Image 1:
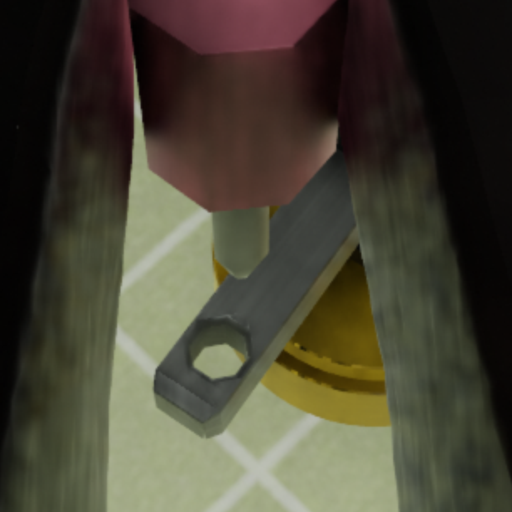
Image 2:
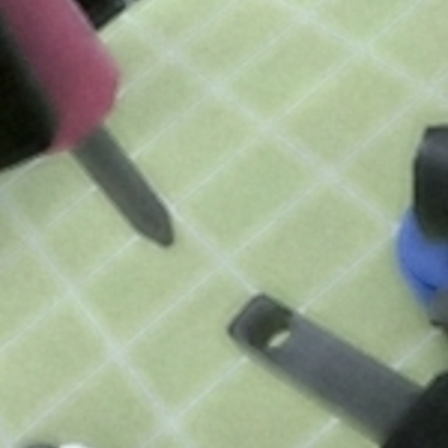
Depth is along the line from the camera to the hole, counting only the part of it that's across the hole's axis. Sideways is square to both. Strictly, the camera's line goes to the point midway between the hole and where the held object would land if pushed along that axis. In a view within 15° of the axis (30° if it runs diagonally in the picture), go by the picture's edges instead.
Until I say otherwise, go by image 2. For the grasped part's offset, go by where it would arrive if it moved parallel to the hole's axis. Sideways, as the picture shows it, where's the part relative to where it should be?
Too far left
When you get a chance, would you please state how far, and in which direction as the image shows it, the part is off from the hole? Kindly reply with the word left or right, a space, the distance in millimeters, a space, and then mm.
left 4 mm
